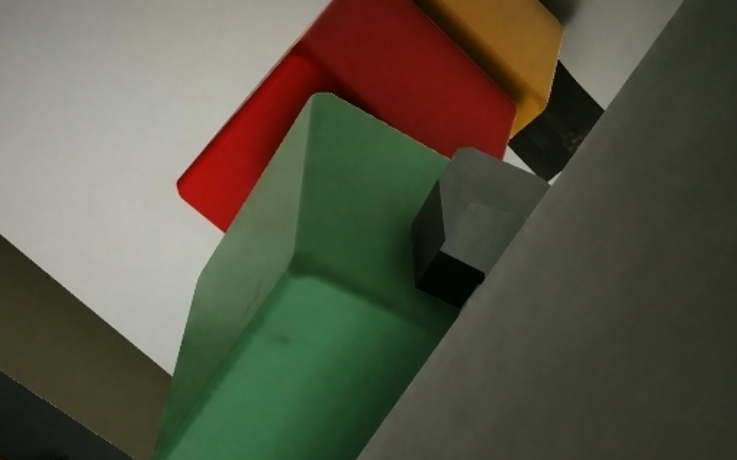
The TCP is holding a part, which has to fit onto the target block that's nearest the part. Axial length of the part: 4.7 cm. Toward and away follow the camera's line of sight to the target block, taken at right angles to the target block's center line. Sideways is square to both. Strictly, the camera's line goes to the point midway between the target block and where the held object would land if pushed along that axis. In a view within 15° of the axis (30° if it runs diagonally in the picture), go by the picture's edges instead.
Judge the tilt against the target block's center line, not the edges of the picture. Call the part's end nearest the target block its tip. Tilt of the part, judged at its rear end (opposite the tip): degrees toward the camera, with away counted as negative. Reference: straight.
6.8°
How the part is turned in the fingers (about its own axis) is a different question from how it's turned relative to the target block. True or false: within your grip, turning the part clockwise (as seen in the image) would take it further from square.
True
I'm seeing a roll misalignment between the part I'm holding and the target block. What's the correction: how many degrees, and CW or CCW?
8.5° CW
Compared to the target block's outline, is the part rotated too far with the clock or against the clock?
against
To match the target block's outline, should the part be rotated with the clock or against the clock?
with
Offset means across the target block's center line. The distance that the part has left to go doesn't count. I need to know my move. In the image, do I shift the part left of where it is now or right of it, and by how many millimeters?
Left of it, 11.0 mm
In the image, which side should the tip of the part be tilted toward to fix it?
Right
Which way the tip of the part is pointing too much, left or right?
It points too much to the left.
